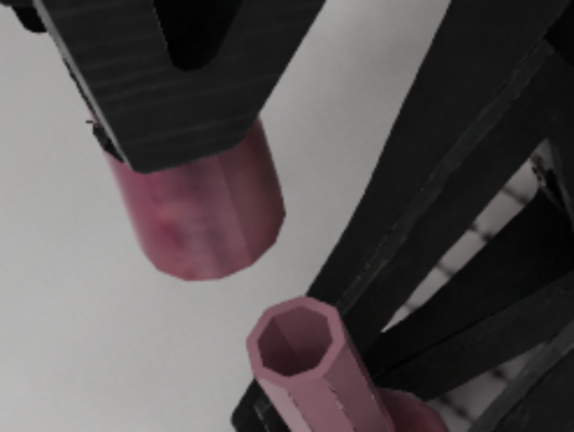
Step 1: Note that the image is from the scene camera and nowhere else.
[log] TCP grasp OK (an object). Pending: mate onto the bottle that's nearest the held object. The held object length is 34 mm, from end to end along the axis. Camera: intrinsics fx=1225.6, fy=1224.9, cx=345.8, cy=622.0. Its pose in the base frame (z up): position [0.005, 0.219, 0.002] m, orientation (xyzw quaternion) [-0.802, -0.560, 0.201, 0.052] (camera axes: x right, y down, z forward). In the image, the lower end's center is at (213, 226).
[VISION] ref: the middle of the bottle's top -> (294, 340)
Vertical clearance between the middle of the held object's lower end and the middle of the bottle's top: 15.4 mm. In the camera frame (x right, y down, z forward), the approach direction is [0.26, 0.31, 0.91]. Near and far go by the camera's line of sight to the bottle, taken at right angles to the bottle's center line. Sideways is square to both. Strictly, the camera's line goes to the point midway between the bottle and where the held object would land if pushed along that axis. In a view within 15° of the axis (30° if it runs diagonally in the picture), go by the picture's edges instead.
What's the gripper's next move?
Tilt the object's tail end 9° left, pivoting on its lower end. Move the object 1.3 mm right and 7.2 mm to the near side. Then slide it straight on.
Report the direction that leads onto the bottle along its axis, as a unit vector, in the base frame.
[0.00, 0.00, -1.00]
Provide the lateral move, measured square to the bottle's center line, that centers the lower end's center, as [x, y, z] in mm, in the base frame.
[6.8, 2.5, 0.0]
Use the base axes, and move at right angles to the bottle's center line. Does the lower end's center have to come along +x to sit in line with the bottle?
Yes
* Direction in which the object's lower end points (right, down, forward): [0.13, 0.41, 0.90]
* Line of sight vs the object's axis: 44°
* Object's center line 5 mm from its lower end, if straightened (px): (195, 197)
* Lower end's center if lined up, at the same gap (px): (250, 265)
